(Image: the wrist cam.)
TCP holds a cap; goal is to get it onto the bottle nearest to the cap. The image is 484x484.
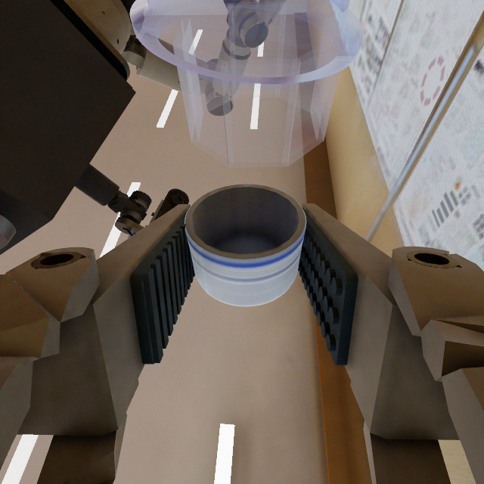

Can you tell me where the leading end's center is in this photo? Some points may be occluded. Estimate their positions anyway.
(245, 216)
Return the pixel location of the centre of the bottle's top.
(257, 126)
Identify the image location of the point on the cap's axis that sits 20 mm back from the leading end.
(245, 264)
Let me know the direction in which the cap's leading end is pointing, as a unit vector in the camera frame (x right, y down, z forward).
[-0.02, -0.73, -0.68]
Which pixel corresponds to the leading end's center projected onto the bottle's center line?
(256, 210)
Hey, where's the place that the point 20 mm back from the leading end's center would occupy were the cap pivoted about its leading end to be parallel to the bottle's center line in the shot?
(246, 255)
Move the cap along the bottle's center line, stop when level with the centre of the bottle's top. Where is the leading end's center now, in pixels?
(242, 132)
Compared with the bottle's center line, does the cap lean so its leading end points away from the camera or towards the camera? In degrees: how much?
away, 11°
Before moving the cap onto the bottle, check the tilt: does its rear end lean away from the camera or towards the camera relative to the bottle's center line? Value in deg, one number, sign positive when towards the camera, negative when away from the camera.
11
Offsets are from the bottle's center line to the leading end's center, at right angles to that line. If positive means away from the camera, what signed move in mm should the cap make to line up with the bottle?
+2.0 mm
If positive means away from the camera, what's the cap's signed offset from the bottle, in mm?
-2.0 mm
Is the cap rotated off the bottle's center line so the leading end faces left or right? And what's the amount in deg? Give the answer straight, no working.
0°
